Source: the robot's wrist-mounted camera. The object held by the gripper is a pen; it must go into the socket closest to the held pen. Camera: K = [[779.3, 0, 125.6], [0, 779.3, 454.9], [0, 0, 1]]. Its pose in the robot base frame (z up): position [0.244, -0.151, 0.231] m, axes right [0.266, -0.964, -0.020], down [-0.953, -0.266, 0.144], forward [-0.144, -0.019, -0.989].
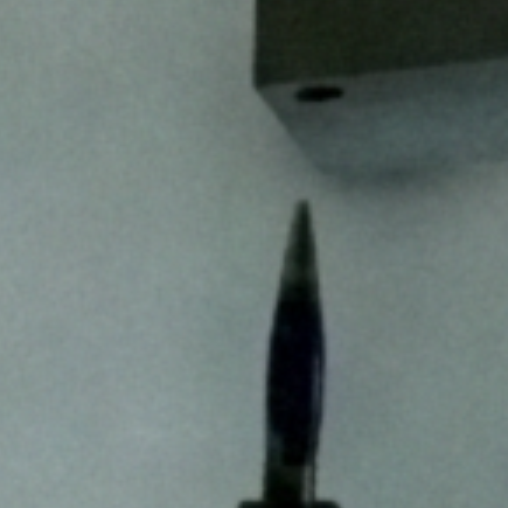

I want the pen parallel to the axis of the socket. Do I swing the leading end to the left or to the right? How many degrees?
0°
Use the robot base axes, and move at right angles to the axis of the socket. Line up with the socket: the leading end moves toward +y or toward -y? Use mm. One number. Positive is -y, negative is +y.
2.4
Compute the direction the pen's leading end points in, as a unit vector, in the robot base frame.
[0.97, 0.26, 0.01]
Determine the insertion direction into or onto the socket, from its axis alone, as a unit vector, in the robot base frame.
[0.97, 0.26, 0.00]
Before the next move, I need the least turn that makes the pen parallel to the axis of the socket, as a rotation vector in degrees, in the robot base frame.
[0, 1, 0]
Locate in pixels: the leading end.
[302, 201]
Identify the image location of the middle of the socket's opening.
[318, 94]
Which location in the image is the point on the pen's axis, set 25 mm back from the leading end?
[296, 332]
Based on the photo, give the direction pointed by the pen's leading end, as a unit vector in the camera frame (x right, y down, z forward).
[0.01, -0.99, -0.16]
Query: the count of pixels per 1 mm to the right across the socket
5.4
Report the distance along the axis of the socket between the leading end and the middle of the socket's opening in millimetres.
20.0 mm
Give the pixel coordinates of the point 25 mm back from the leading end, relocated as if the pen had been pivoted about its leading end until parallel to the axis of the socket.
[297, 332]
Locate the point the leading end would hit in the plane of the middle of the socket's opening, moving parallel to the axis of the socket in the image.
[306, 91]
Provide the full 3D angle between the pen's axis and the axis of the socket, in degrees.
1
